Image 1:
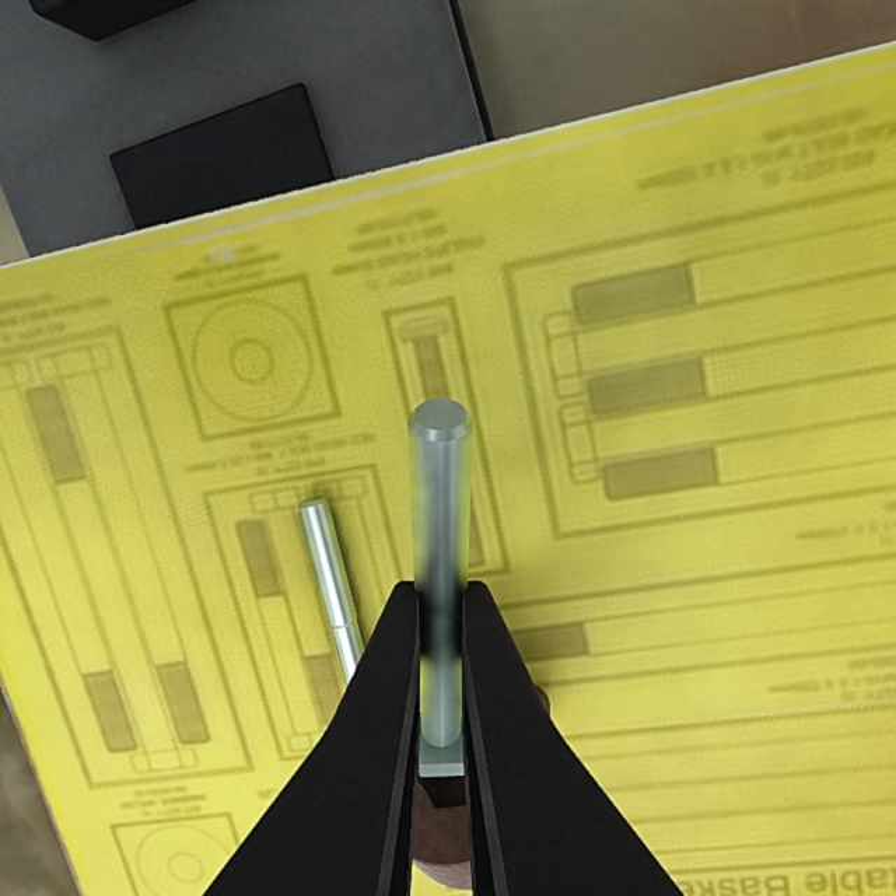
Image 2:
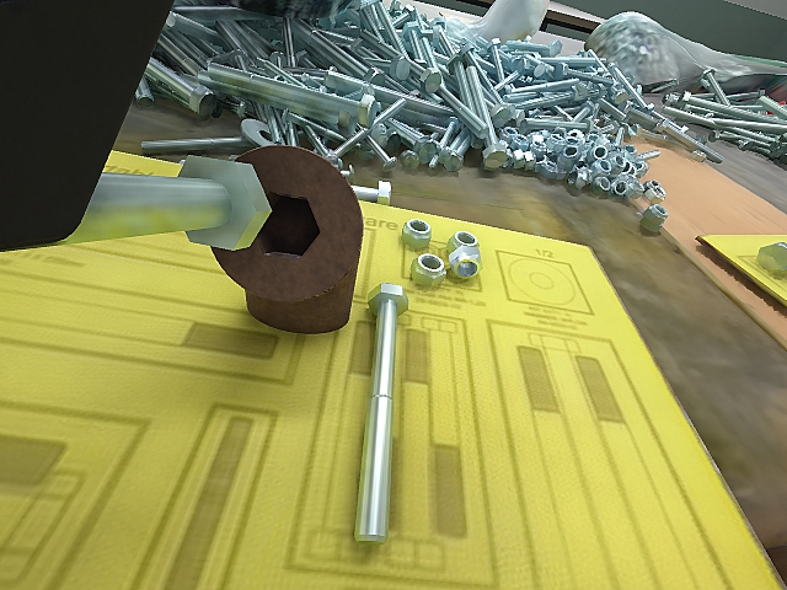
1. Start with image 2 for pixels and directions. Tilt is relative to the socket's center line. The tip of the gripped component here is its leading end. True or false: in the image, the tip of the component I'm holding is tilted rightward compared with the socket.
True

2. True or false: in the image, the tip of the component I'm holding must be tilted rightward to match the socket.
False

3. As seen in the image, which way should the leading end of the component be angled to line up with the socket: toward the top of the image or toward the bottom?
bottom

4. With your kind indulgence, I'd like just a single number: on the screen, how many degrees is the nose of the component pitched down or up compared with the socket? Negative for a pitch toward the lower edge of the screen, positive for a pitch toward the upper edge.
+4.7°

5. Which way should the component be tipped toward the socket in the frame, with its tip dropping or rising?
dropping

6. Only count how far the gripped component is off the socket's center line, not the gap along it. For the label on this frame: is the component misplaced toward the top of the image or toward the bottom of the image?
Top

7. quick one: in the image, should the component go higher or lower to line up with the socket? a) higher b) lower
b

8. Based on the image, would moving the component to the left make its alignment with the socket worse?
Yes

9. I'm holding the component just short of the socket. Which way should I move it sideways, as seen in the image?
Right.
